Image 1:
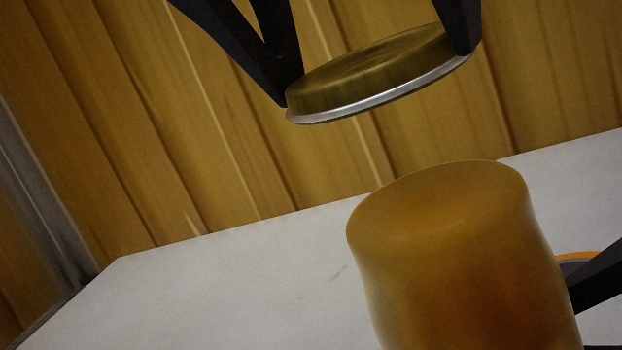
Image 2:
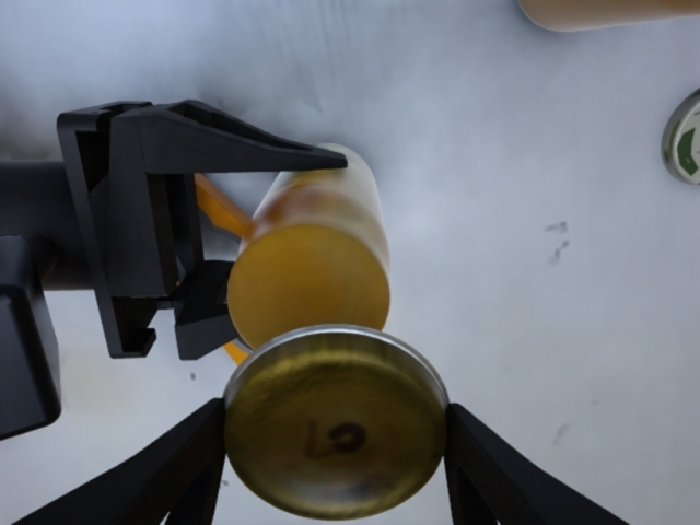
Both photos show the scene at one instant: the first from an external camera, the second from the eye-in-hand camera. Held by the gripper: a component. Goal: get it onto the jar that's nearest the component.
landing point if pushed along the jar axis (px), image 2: x=338, y=348
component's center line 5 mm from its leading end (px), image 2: x=335, y=432
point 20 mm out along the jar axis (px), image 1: x=404, y=129

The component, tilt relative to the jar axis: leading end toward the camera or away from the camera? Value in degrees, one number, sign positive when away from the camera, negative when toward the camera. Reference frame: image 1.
1

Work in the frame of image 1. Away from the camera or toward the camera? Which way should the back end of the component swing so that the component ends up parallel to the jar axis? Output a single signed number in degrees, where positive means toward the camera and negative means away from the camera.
-1

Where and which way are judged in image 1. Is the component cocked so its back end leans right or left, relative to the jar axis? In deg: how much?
1 degree left

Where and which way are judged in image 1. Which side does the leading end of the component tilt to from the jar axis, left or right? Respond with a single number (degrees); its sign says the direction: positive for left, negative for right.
-1
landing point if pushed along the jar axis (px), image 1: x=411, y=177
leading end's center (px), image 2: x=336, y=418

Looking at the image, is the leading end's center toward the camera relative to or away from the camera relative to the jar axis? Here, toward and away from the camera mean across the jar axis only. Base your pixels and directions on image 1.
away

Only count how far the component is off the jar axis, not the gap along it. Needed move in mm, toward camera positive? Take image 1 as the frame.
17.6 mm
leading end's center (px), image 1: x=379, y=84
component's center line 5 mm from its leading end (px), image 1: x=373, y=69
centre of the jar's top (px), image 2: x=307, y=308
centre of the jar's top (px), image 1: x=427, y=194
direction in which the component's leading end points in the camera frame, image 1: [0.38, 0.88, 0.28]
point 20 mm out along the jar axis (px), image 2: x=301, y=345

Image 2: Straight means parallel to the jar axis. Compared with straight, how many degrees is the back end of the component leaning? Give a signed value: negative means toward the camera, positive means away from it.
-2°

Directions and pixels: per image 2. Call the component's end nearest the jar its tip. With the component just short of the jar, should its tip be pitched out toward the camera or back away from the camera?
Out toward the camera
